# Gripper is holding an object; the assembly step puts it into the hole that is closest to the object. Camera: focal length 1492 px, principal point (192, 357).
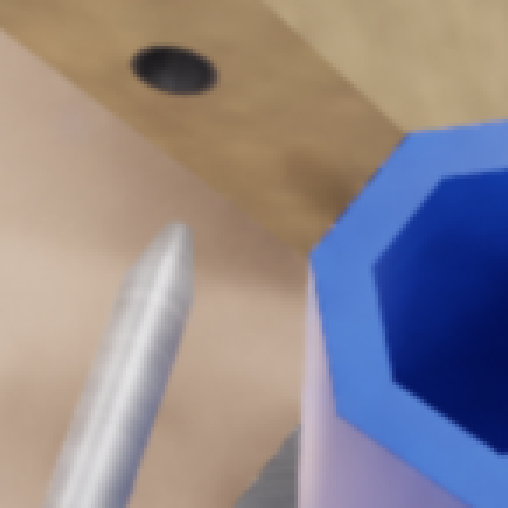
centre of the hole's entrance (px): (174, 70)
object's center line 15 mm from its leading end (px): (133, 363)
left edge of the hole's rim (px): (137, 63)
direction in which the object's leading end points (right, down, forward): [0.27, -0.86, 0.44]
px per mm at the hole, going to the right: 10.0

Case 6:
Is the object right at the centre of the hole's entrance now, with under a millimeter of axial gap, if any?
no
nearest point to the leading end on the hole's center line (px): (144, 226)
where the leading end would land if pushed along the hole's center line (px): (207, 71)
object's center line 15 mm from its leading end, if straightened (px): (152, 374)

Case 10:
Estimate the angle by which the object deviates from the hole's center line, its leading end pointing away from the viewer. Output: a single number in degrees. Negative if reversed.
5

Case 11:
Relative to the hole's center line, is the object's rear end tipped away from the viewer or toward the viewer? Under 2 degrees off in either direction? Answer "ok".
toward

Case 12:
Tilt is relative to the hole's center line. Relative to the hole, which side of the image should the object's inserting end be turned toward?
Left

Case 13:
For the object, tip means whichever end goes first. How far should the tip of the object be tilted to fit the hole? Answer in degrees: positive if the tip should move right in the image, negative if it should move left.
-7°

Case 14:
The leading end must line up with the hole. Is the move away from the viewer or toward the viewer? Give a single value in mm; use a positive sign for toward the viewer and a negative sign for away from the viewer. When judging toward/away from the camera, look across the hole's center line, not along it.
-1.1

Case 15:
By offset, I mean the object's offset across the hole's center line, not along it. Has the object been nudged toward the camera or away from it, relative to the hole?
Toward it
